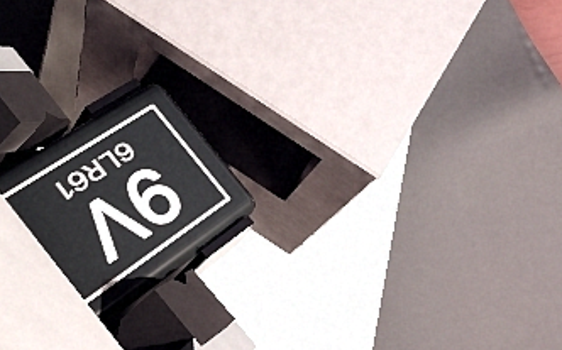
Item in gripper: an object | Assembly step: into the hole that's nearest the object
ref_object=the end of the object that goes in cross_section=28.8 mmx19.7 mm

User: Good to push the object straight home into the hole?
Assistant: No. Swing the object's tail end 18 deg right and 14 deg away from the camera, pivoting on its leading end. Roll it 2 deg counterclockwise, as seen from its tail end. Then slide it straight in.

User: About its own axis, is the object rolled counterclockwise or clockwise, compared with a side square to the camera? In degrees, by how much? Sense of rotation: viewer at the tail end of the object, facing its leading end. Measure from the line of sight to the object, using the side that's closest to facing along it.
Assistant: counterclockwise, 10 deg

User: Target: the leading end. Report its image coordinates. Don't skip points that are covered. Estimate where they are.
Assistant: (193, 163)

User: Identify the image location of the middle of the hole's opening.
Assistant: (217, 126)

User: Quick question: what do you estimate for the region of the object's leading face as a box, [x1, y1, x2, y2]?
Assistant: [126, 81, 261, 250]

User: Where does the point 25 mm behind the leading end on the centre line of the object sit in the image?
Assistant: (74, 243)

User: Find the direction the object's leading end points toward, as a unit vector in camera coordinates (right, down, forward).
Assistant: [0.70, -0.46, 0.55]

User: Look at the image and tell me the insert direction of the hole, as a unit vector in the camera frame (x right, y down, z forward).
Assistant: [0.52, -0.77, 0.37]

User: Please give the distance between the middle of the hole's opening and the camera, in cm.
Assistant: 16.1 cm

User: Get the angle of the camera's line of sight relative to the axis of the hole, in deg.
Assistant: 68 deg

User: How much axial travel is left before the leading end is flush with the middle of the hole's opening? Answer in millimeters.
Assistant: 7.7 mm

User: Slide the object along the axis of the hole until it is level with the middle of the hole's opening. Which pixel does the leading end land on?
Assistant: (218, 127)
